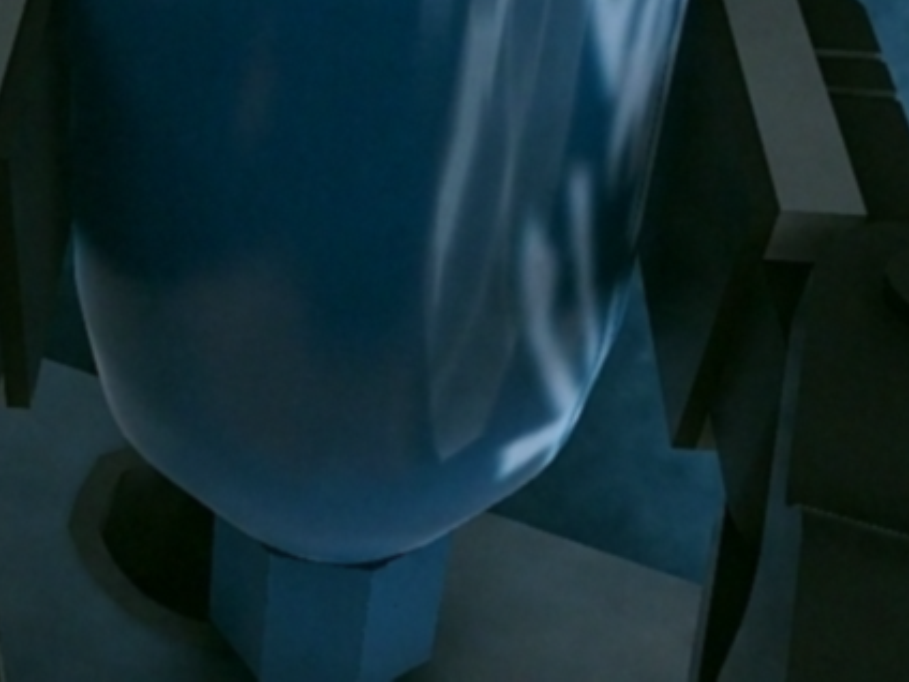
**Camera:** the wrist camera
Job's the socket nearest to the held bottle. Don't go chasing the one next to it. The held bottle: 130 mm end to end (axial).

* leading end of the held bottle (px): (326, 603)
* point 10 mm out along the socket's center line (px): (246, 457)
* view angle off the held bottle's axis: 42°
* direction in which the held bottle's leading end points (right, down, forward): [-0.07, 0.83, 0.55]
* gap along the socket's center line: 2.8 mm
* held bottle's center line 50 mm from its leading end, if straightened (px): (517, 138)
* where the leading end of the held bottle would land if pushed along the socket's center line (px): (317, 625)
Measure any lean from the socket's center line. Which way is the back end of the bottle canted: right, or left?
It's canted left.
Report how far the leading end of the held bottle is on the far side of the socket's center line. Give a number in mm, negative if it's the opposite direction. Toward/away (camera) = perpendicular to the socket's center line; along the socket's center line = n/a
-6.2
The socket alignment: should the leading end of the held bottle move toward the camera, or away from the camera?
away
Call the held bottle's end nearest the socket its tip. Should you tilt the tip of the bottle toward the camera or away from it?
toward
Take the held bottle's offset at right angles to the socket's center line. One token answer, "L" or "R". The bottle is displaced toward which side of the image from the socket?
R
